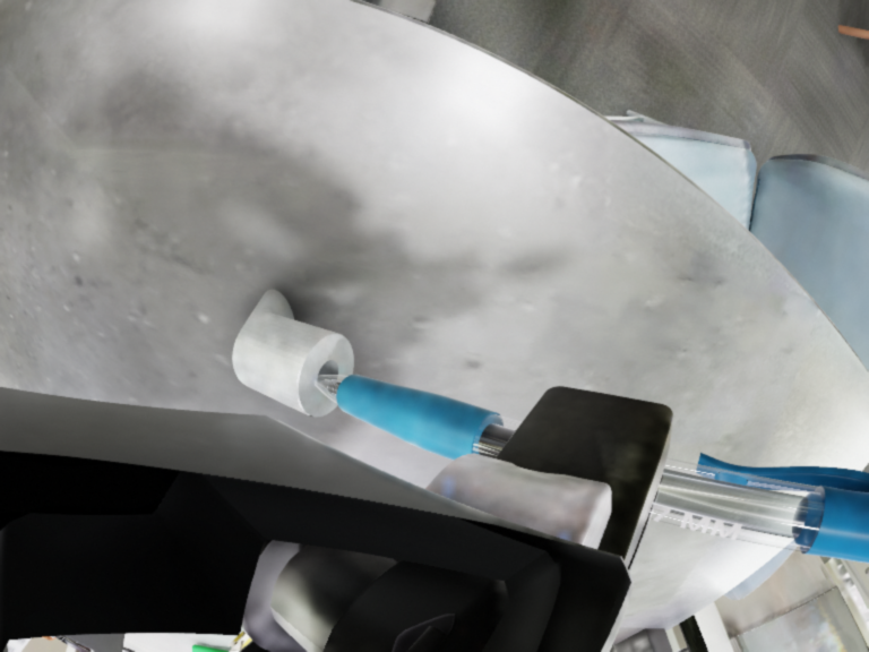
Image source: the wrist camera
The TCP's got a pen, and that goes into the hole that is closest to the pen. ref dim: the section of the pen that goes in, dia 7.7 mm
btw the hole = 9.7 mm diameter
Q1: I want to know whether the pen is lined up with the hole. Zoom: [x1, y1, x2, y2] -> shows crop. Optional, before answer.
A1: [250, 320, 440, 510]
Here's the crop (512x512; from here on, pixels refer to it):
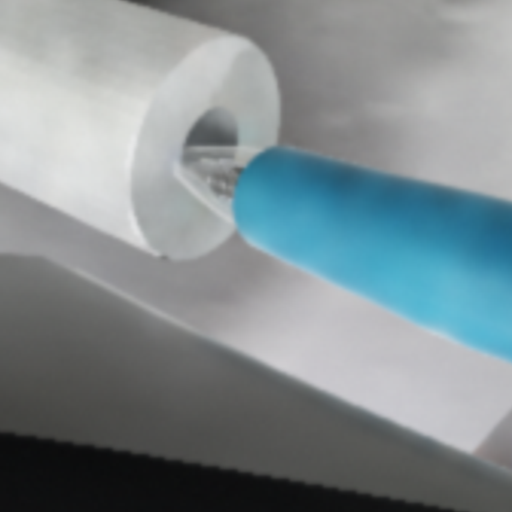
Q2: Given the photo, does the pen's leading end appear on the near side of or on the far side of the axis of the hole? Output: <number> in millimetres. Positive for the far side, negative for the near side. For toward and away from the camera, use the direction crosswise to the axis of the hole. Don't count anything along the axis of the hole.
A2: -6.0
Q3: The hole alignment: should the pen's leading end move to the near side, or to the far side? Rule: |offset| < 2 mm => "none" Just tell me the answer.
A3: Far side
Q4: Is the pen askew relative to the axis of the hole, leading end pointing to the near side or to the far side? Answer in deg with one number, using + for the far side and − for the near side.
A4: 16.8
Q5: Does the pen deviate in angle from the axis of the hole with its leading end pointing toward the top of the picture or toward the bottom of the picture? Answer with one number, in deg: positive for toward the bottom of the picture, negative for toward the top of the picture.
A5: 0.3
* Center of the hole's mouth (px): [210, 150]
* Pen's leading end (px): [186, 163]
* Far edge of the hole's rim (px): [234, 159]
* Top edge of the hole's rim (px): [226, 108]
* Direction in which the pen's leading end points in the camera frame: [-0.76, -0.12, 0.64]
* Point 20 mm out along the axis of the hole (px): [366, 207]
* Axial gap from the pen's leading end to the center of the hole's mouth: 2.0 mm
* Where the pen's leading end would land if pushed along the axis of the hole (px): [171, 157]
